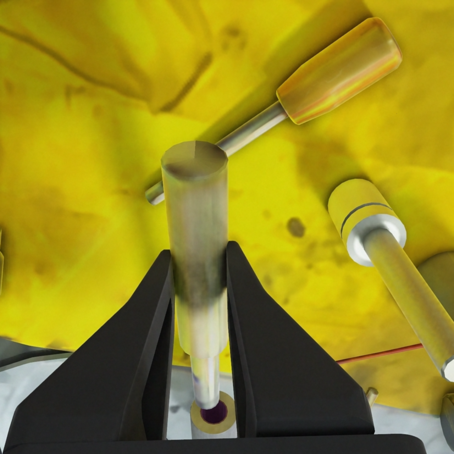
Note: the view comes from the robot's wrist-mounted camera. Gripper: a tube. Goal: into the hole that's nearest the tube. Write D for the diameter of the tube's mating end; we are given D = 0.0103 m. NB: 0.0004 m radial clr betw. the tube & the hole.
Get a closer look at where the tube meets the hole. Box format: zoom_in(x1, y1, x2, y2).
zoom_in(110, 294, 270, 454)
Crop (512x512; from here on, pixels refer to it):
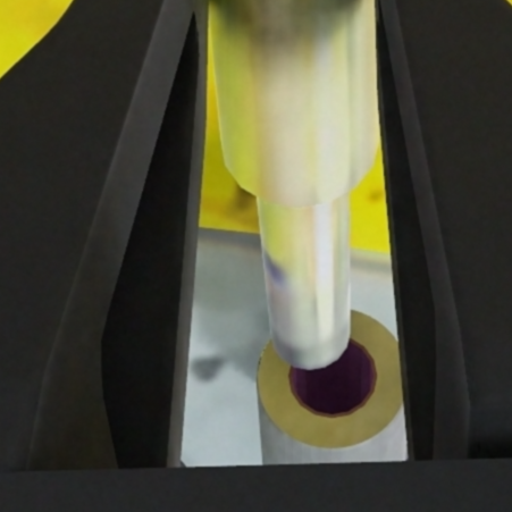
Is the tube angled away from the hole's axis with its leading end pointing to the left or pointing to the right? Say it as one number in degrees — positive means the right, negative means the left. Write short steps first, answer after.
Leading end at (310, 335)
50 mm back along its center line: (298, 89)
If it were straight, that would be at (302, 97)
The difference has a component of 4.6 px to the left
At about 9.42 px/mm, that's 4.6 / 9.42 = 0.5 mm
Its back end leans asin(0.5 / 50) = 1° that way, so its leading end points to the right
So: +1
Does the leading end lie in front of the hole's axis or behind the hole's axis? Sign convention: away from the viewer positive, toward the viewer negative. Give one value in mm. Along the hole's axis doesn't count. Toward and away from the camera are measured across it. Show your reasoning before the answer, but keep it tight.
Leading end at (310, 335), hole at (332, 375)
Gap along the axis ≈ 22.3 mm
Pushed straight in, it lands at (313, 419)
Its miss has a component of 42.9 px toward the viewer
Scale that way ≈ 6.94 px/mm
Offset = 42.9 / 6.94 = 6.2 mm
So: -6.2
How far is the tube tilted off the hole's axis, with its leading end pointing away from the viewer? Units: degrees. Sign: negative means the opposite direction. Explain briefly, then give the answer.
Leading end at (310, 335)
50 mm back along its center line: (298, 89)
If it were straight, that would be at (302, 97)
The difference has a component of 8.6 px away from the viewer
At about 7.69 px/mm, that's 8.6 / 7.69 = 1.1 mm
Its back end leans asin(1.1 / 50) = 1° that way, so its leading end points toward the viewer
So: -1
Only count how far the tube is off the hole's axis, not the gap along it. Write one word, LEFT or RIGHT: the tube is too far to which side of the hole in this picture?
LEFT
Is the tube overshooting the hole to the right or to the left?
left
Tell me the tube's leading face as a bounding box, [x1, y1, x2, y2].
[270, 300, 350, 372]
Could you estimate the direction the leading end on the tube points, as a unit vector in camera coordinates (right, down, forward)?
[0.00, 0.74, 0.67]
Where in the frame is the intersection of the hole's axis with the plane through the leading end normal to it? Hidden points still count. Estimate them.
(331, 290)
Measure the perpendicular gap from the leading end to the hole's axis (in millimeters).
6.8
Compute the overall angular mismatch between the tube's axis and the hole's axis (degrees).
1
